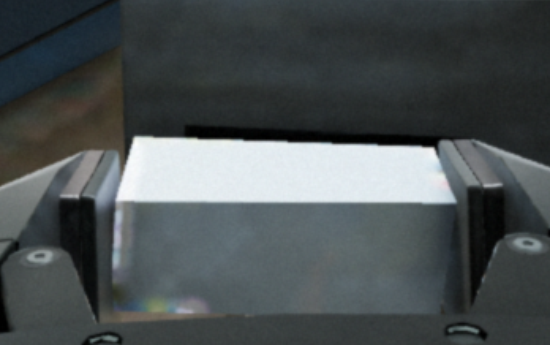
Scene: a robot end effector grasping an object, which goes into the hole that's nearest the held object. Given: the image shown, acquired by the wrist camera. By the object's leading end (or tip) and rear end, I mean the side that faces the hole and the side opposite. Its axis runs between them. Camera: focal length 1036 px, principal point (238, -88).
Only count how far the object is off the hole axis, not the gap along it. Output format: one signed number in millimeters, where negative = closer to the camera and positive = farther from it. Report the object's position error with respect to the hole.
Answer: -9.4

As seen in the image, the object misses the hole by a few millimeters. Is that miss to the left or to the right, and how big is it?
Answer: To the left, 8.5 mm
